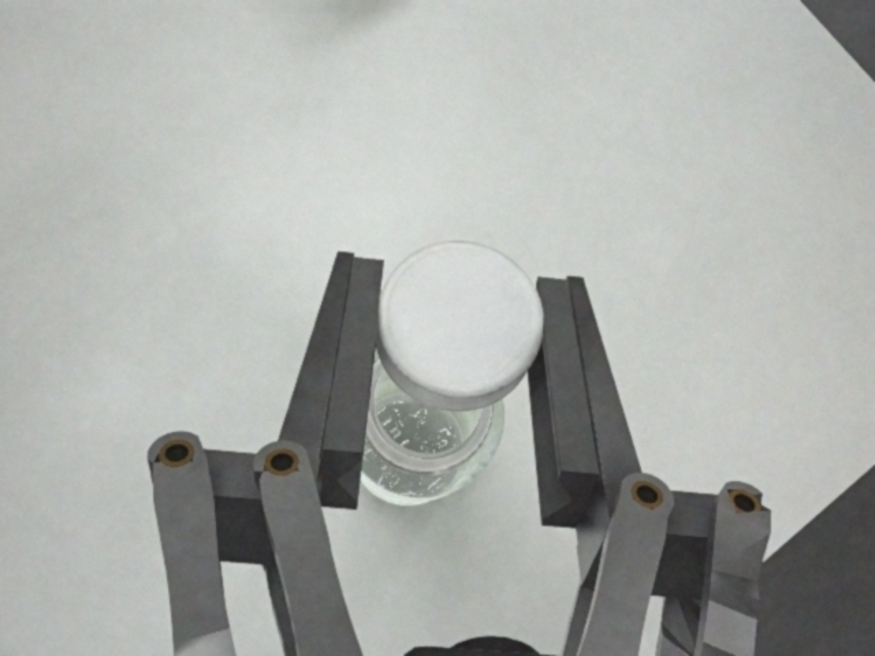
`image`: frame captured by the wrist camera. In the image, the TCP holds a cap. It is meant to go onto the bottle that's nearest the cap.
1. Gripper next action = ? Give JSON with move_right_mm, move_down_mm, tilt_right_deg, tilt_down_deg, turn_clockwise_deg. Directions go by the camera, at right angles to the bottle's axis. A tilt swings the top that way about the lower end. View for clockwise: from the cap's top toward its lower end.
{"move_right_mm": -4.6, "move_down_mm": 11.9, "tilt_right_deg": -1, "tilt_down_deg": 6, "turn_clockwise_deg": 0}
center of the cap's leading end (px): [455, 332]
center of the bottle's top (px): [429, 398]
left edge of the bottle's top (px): [367, 397]
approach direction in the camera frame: [-0.07, 0.23, 0.97]
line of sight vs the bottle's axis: 9°
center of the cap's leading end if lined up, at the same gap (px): [437, 379]
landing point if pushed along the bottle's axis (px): [444, 357]
